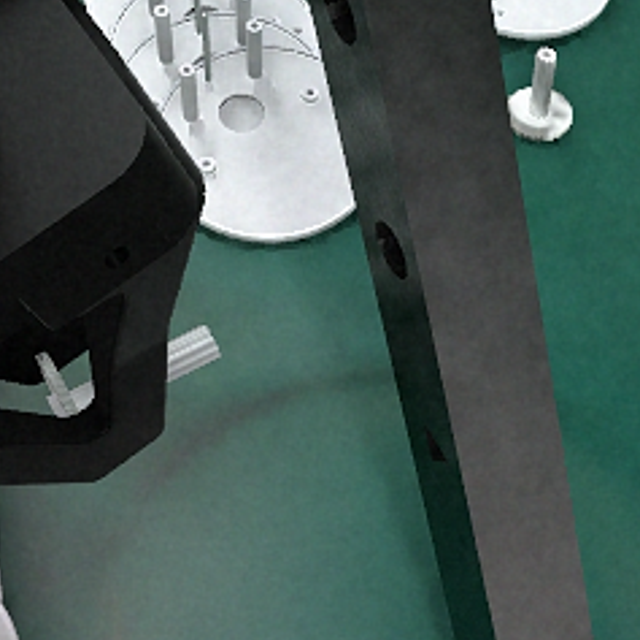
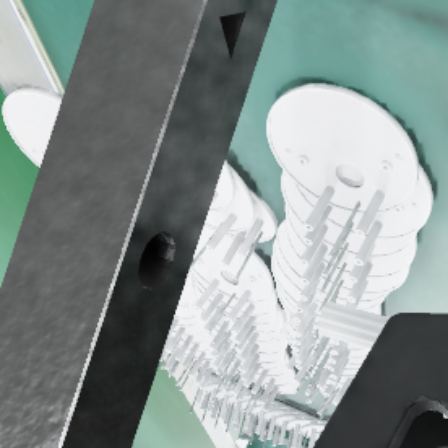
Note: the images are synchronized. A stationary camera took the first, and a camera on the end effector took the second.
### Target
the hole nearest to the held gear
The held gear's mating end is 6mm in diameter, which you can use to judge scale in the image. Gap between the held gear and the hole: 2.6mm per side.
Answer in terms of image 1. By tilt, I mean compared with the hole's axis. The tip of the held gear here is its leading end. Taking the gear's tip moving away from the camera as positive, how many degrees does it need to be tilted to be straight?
2.0°
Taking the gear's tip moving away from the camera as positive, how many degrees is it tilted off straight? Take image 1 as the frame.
-2.0°
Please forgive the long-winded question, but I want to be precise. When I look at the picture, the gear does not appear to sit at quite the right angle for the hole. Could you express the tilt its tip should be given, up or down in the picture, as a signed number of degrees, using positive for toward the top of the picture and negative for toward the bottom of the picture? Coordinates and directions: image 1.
-2.8°
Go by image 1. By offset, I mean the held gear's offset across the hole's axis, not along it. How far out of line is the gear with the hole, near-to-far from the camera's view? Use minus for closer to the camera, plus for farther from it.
-3 mm
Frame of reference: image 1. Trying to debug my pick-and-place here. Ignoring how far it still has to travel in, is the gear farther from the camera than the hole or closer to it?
Closer
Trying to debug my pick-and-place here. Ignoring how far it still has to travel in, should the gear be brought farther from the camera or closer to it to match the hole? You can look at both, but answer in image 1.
Farther
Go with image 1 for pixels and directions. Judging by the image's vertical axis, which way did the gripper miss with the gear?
Down
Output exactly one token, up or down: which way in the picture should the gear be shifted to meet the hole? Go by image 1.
up
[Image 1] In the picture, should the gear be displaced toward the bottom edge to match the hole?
No
